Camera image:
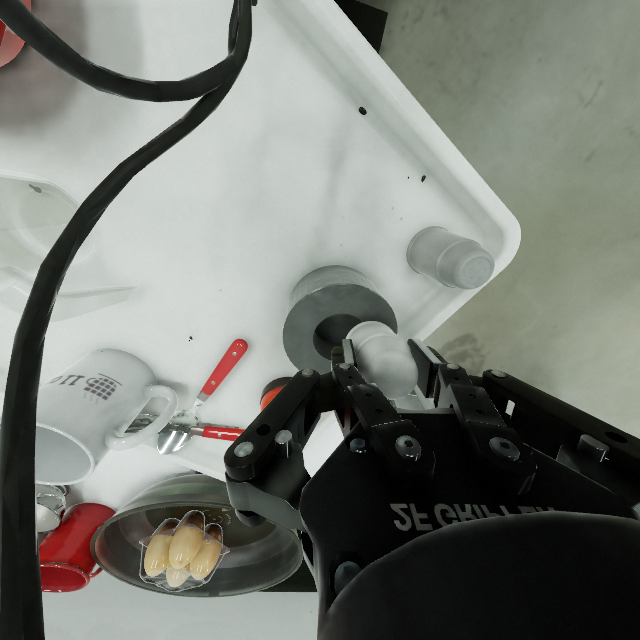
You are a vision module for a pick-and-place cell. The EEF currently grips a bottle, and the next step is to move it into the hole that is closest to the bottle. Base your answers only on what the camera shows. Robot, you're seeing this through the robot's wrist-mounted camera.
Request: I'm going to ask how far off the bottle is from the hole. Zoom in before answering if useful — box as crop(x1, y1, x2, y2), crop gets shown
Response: crop(250, 260, 450, 460)
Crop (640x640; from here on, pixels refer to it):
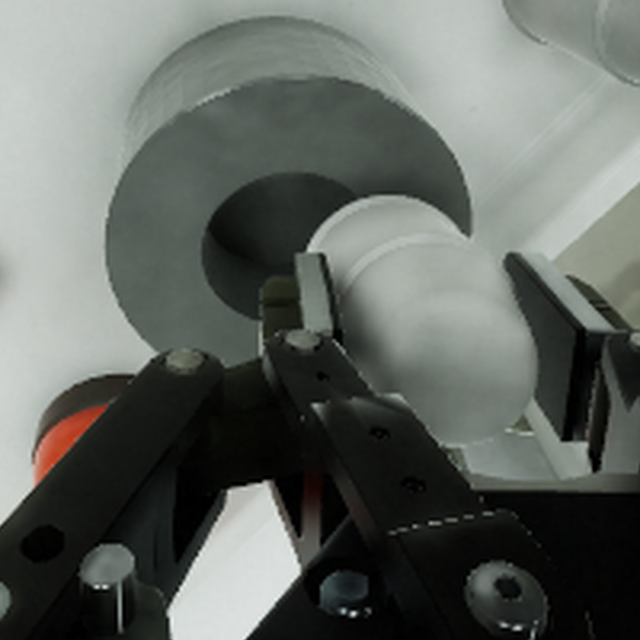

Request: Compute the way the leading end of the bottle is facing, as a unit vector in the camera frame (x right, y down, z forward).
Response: [0.03, -0.11, 0.99]

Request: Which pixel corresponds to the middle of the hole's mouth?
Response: (289, 252)

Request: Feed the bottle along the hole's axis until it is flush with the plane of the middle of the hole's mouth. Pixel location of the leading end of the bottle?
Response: (375, 254)

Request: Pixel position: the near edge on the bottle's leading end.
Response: (358, 199)

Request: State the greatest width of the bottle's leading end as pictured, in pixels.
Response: 173 px

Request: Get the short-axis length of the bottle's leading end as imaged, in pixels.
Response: 166 px

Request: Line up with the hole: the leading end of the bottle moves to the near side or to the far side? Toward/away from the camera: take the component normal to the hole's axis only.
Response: near side

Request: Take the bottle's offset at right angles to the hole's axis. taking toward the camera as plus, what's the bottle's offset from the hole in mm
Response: -8.8 mm

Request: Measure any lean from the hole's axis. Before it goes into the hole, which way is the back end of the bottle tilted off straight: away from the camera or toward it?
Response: The back end is tilted 21° toward the camera.

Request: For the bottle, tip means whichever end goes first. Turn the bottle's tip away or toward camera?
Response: toward

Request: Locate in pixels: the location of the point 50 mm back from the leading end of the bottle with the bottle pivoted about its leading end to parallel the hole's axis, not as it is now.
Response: (445, 420)

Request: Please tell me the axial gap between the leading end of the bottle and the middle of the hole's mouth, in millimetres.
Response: 12.2 mm

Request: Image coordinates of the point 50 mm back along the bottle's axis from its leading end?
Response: (433, 339)

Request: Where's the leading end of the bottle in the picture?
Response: (386, 279)
